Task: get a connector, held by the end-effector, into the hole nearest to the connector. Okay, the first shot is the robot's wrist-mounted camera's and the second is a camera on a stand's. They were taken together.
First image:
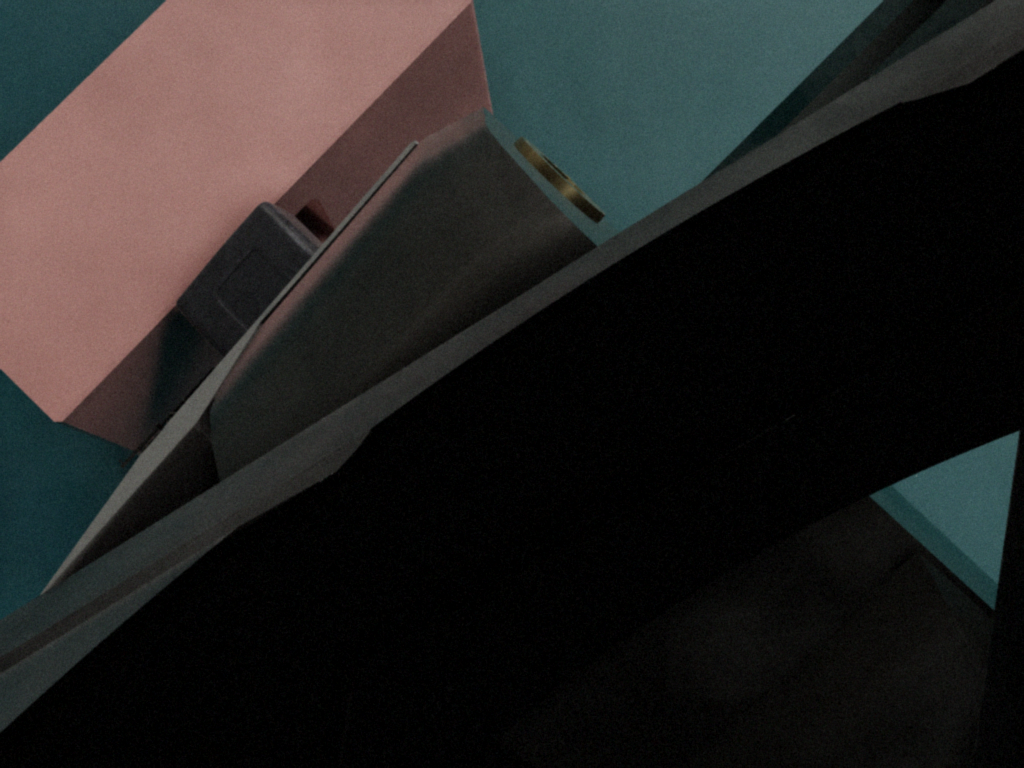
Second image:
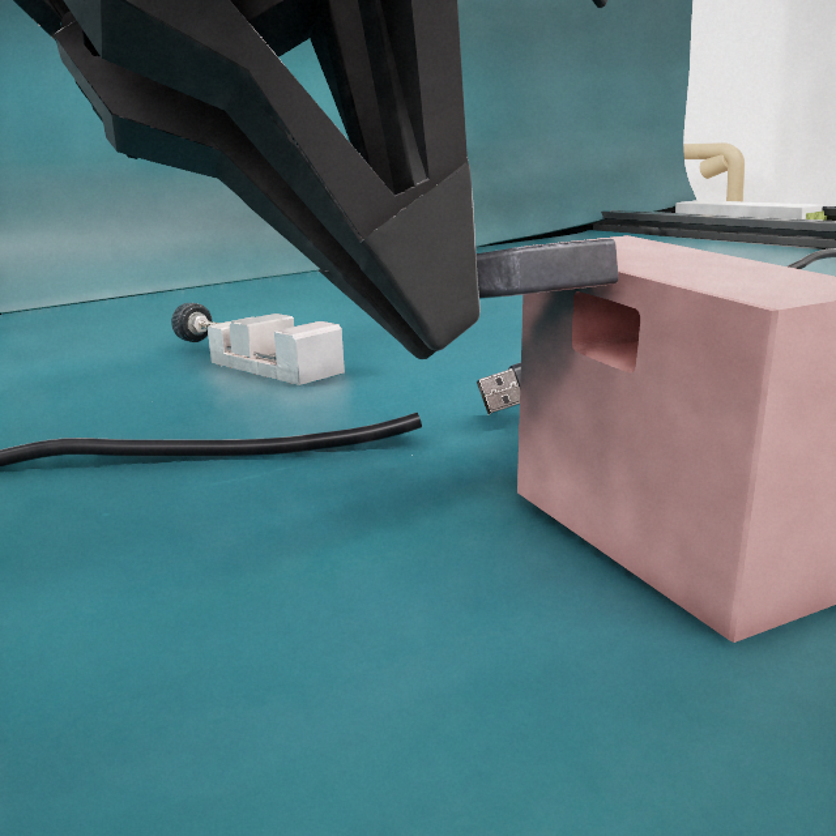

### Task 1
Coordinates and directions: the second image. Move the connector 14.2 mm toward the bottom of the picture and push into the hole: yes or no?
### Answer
No. Swing the connector's tail end 3 deg to the near side, pivoting on its leading end. Twist it 14 deg clockwise, as seen from its tail end. Then make that move, and slide it straight in.
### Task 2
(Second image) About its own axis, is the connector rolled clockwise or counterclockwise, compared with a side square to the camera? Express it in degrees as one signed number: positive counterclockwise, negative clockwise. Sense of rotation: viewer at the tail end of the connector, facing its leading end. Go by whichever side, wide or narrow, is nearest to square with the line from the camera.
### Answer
2
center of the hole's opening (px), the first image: (272, 271)
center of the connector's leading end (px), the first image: (233, 256)
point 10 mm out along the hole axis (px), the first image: (323, 317)
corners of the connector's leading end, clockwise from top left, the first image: (260, 196), (294, 212), (208, 312), (168, 304)
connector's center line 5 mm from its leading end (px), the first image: (259, 283)
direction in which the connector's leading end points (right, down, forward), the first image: [-0.70, -0.68, 0.21]
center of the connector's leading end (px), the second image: (594, 264)
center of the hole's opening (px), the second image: (603, 331)
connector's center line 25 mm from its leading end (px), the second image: (488, 274)
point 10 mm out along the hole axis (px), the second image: (565, 337)
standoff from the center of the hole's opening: 1.4 mm
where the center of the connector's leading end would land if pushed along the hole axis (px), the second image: (600, 263)
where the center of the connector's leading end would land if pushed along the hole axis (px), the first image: (225, 250)
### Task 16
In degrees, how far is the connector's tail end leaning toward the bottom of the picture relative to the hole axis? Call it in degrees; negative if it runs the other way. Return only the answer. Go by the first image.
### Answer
3
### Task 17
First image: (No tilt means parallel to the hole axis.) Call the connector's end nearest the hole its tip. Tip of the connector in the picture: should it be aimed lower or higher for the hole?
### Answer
lower
